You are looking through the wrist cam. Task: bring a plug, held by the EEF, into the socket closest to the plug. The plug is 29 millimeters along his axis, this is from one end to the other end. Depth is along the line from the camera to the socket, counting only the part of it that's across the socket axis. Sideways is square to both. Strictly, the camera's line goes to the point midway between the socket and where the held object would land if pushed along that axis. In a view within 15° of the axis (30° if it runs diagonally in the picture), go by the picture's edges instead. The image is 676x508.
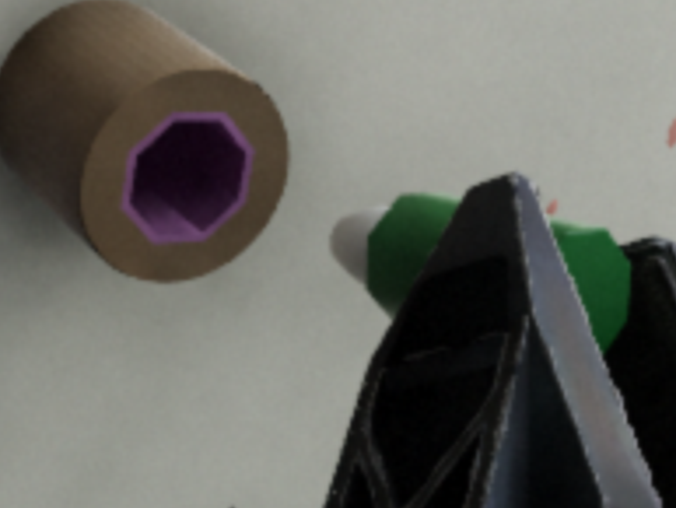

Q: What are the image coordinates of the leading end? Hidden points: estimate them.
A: (349, 239)

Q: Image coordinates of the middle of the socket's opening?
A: (188, 178)

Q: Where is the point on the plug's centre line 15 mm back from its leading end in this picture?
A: (461, 268)

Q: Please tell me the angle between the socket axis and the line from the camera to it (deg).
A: 36

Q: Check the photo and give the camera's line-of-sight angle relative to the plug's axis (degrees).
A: 40

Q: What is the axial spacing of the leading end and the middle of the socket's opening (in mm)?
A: 20.8

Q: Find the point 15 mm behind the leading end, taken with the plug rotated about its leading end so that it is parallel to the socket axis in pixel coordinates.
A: (444, 311)

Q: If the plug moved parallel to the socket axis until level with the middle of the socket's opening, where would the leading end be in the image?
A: (237, 155)

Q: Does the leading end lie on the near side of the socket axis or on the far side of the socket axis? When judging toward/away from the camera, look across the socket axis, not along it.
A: Far side

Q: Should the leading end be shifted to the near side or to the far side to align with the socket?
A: Near side

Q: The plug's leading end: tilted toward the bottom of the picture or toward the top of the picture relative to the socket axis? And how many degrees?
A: 14° down

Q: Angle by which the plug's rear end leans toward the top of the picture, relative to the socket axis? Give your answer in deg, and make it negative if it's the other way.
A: 14

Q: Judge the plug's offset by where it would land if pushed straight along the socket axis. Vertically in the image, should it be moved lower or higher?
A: Lower

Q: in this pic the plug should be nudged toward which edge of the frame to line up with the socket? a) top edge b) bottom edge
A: b
